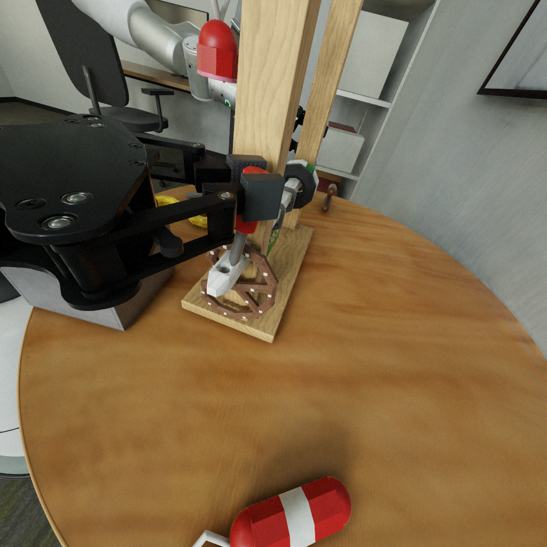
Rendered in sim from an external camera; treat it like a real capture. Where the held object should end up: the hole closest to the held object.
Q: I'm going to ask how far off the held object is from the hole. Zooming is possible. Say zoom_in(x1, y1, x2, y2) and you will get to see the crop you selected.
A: zoom_in(180, 210, 280, 310)
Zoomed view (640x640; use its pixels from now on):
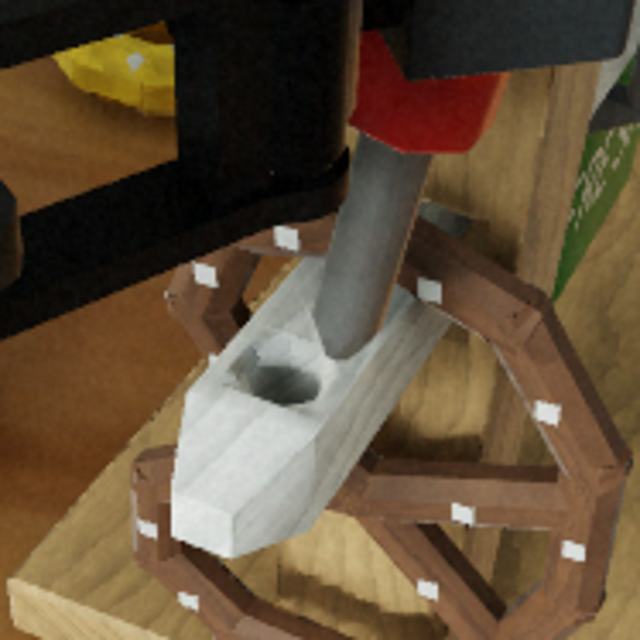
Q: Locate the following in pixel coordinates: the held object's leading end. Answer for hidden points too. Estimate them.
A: (337, 353)
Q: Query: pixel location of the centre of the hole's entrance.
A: (286, 370)
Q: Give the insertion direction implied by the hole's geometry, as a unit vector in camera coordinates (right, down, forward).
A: [-0.19, 0.73, 0.66]
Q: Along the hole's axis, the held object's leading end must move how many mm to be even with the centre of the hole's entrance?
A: 3.5 mm
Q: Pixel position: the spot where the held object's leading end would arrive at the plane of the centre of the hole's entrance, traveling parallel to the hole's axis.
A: (334, 381)
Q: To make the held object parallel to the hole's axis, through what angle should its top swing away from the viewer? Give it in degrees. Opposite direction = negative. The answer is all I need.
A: 0
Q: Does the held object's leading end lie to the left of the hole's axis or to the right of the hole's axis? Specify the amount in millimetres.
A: Right, 4.5 mm
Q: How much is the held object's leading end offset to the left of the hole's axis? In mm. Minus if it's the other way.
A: -4.5
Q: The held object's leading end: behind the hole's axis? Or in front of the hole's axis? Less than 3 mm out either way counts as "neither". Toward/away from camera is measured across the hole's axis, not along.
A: neither
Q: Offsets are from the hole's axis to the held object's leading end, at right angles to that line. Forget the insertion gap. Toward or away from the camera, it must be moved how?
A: Away from the camera
